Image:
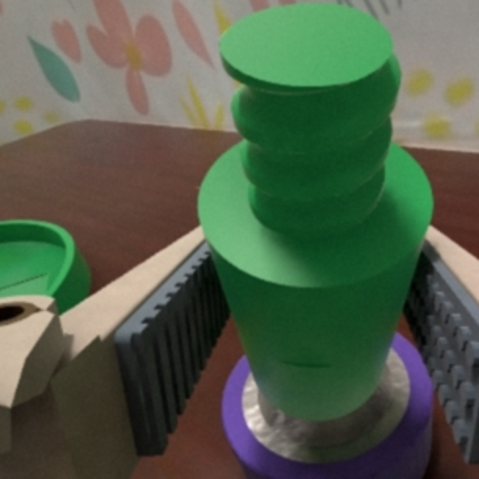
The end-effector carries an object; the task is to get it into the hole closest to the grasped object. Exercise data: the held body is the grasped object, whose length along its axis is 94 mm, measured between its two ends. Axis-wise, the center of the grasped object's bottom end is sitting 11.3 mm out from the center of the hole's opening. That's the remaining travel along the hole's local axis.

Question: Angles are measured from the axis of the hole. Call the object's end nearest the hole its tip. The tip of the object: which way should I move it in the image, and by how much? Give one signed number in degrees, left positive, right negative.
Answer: -5°
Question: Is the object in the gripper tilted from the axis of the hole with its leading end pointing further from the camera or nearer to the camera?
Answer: further
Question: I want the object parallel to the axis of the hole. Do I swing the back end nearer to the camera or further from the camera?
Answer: further
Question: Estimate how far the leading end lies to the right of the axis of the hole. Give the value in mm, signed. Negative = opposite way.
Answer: -0.3
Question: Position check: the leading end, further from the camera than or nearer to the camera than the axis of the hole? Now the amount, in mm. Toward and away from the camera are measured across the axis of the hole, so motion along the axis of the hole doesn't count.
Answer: further, 3.2 mm
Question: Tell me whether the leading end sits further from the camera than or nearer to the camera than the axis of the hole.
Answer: further
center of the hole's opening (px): [324, 384]
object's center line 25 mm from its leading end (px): [316, 312]
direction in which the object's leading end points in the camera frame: [0.02, 0.56, 0.83]
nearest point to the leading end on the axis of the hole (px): [319, 360]
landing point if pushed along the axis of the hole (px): [321, 377]
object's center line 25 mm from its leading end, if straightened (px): [304, 291]
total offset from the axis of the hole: 3.2 mm
